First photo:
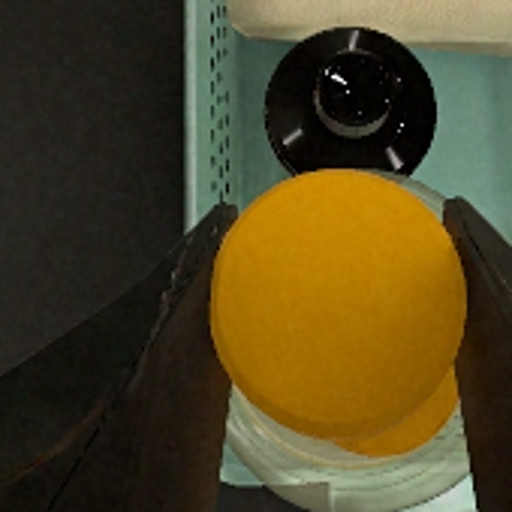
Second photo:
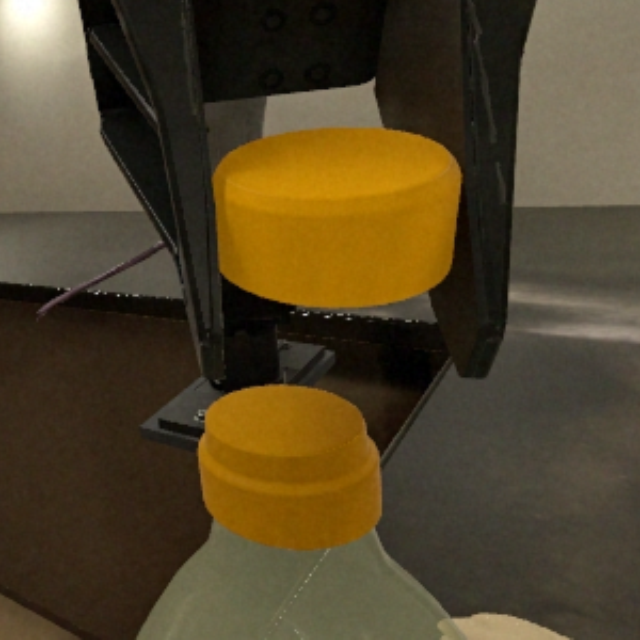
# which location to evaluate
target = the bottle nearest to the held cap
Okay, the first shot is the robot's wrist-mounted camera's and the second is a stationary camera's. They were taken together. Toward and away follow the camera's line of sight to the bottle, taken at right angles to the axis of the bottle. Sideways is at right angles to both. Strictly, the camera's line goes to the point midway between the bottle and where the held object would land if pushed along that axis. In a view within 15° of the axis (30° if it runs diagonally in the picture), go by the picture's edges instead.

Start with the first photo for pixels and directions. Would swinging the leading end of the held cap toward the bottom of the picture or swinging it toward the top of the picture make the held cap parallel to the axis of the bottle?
up
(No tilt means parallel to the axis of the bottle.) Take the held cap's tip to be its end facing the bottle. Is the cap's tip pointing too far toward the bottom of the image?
Yes
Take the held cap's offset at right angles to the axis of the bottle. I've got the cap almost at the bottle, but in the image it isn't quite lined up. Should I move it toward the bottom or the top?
bottom
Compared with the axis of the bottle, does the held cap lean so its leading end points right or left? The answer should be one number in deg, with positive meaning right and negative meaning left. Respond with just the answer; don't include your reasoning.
3
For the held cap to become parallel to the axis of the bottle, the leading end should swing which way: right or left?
left
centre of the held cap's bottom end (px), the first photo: (339, 312)
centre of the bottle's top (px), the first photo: (381, 366)
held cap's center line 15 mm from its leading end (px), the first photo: (336, 292)
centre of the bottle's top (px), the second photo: (281, 416)
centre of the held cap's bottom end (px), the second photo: (325, 255)
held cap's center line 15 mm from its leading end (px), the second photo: (327, 164)
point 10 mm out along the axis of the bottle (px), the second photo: (276, 366)
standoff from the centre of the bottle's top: 33 mm
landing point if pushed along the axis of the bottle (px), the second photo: (339, 444)
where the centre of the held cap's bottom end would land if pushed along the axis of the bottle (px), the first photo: (334, 304)
